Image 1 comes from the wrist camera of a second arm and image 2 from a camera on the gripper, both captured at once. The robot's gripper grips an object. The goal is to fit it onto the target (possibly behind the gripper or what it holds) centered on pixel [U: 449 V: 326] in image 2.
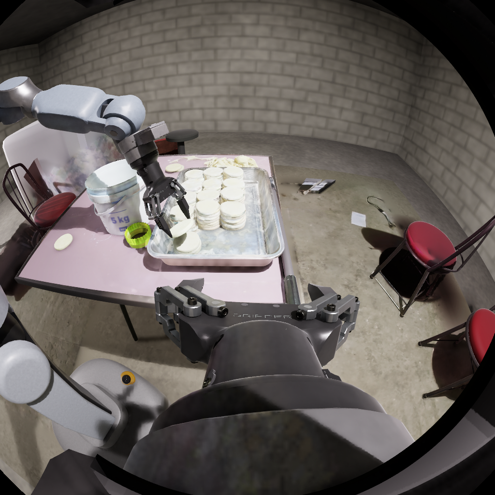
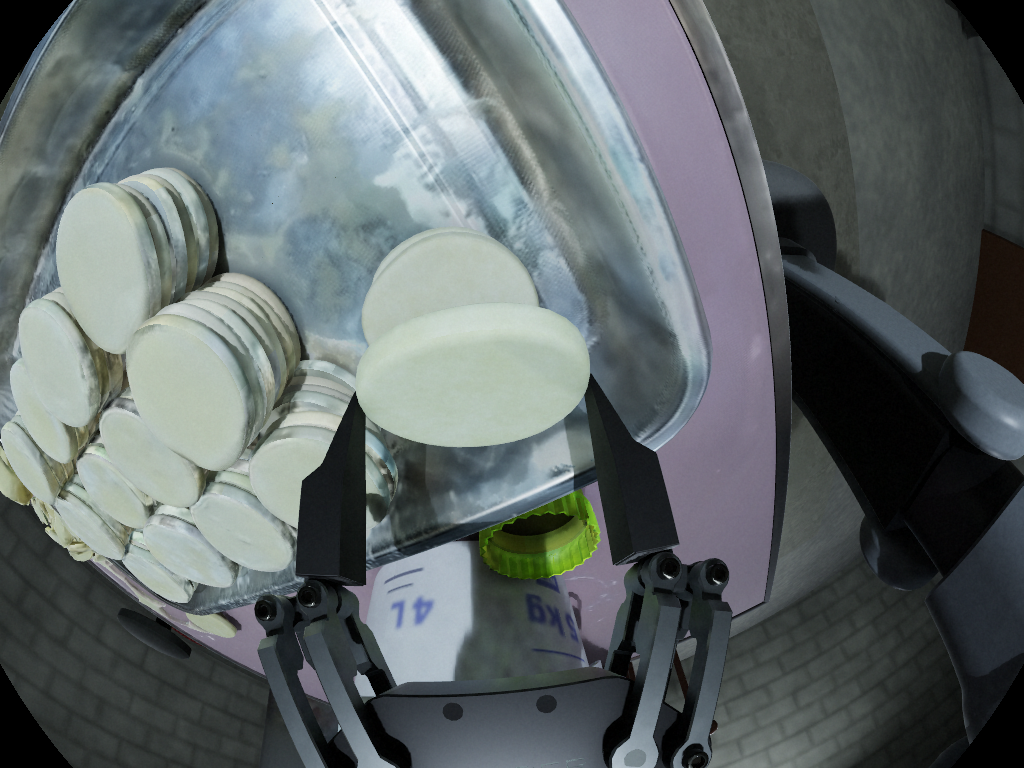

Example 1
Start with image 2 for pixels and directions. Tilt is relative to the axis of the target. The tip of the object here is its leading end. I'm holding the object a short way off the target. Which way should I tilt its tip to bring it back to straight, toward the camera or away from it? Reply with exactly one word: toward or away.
away
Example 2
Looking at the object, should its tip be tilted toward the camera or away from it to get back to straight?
away
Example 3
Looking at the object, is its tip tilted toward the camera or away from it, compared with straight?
toward
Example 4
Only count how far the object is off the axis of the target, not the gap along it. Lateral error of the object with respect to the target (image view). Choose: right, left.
Right
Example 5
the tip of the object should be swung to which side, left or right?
right
